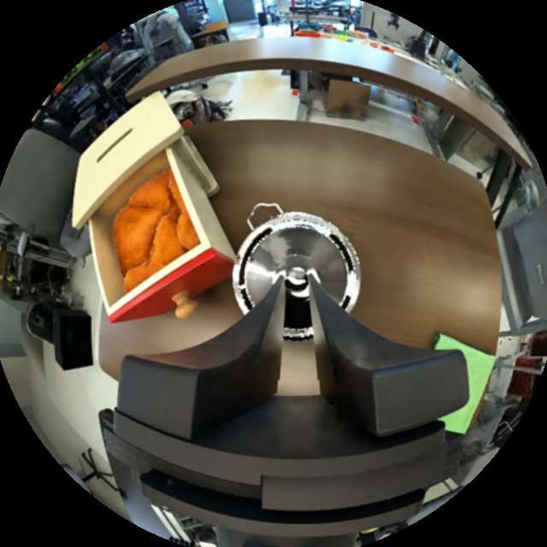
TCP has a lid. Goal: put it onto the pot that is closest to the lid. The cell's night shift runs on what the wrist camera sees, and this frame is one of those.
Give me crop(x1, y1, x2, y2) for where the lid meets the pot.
crop(170, 150, 410, 390)
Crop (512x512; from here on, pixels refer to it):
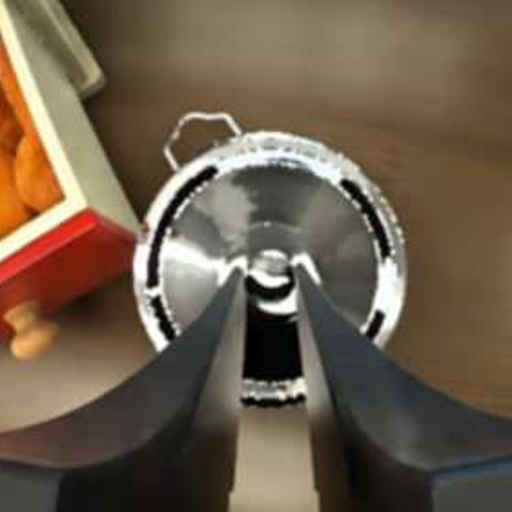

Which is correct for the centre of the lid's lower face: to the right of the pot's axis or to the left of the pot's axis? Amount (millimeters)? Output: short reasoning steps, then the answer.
Leading end at x=269, y=275, pot at x=263, y=240
Gap along the axis ≈ 22.9 mm
Pushed straight on, it lands at x=268, y=283
Its miss has a component of 4.8 px right
Scale that way ≈ 2.43 px/mm
Offset = 4.8 / 2.43 = 2.0 mm
Answer: 2.0 mm right

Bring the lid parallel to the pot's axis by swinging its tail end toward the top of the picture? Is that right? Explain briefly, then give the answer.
Leading end at x=269, y=275
10 mm back along its center line: x=269, y=277
If it were straight, that would be at x=270, y=270
The difference has a component of 6.7 px toward the bottom of the picture
At about 3.0 px/mm, that's 6.7 / 3.0 = 2.2 mm
Its tail end leans asin(2.2 / 10) = 13° that way, so its leading end points toward the top of the picture
Answer: Yes

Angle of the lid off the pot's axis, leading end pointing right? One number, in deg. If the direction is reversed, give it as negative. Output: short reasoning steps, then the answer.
Leading end at x=269, y=275
10 mm back along its center line: x=269, y=277
If it were straight, that would be at x=270, y=270
The difference has a component of 1.1 px left
At about 3.02 px/mm, that's 1.1 / 3.02 = 0.4 mm
Its tail end leans asin(0.4 / 10) = 2° that way, so its leading end points right
Answer: 2

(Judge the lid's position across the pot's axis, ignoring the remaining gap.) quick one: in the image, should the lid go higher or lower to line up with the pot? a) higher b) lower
a

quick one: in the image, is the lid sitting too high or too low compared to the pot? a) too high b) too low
b

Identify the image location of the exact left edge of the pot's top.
x=145, y=242

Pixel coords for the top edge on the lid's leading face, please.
x=265, y=156

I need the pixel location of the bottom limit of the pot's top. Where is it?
x=264, y=363

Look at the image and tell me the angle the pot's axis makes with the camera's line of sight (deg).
13

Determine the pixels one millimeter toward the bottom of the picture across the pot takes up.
2.3

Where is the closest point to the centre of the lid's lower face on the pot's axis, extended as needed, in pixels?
x=263, y=225
